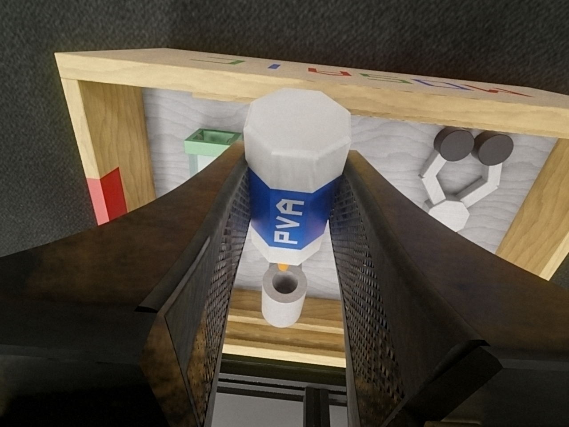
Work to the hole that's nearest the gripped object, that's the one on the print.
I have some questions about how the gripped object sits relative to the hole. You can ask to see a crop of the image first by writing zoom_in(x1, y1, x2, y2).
zoom_in(200, 210, 310, 320)
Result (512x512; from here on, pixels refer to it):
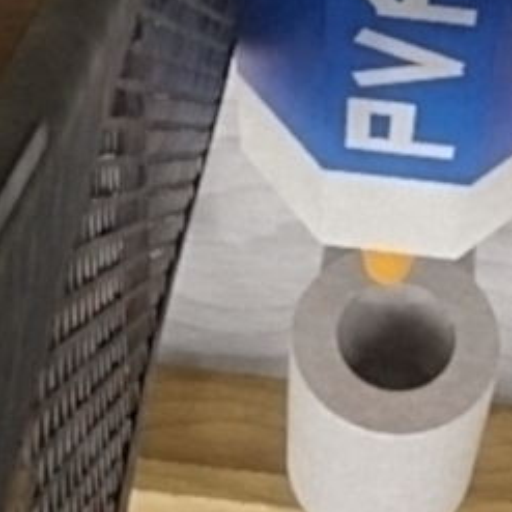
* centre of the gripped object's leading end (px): (387, 264)
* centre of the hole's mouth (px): (396, 335)
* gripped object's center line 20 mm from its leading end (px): (399, 157)
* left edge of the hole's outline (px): (336, 327)
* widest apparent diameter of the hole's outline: 120 px
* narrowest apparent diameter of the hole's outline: 109 px
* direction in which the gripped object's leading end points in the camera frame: [-0.05, 0.58, 0.81]
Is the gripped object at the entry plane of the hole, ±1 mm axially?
no
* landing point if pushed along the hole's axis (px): (380, 324)
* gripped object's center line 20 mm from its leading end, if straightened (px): (402, 141)
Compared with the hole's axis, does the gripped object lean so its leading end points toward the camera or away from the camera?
away
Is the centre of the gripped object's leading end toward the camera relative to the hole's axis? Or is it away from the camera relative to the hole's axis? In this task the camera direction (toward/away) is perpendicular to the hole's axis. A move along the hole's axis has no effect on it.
away
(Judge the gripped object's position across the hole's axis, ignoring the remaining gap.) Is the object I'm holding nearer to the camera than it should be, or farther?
It's farther than it should be.
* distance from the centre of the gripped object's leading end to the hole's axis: 2.0 mm
